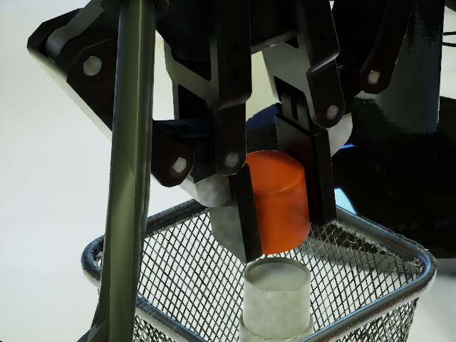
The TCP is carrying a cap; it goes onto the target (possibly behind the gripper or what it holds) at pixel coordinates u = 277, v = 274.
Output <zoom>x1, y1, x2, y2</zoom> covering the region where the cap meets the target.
<zoom>170, 102, 410, 342</zoom>
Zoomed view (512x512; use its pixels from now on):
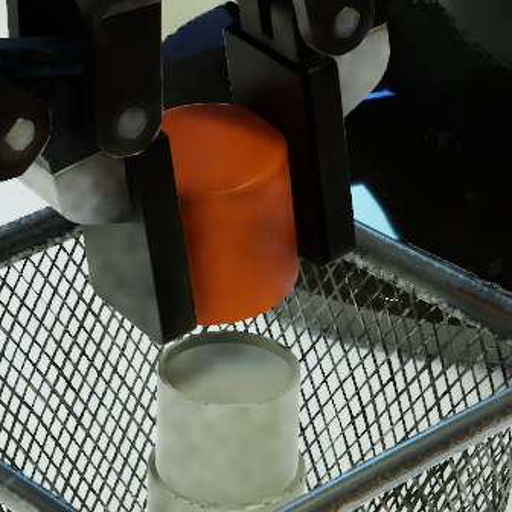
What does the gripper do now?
Tilt the cap's tail end 6° to the right and 7° further from the camera, pivoting on its lower end. Shift the cap 3 mm to the right and 1 mm further from the camera. Then guide it straight on.
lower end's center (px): [214, 274]
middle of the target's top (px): [229, 367]
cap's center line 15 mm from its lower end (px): [206, 200]
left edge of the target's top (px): [156, 365]
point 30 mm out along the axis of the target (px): [233, 210]
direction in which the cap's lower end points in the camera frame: [0.11, 0.82, 0.56]
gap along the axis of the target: 19 mm
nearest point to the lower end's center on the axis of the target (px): [231, 271]
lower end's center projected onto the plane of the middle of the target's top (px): [212, 370]
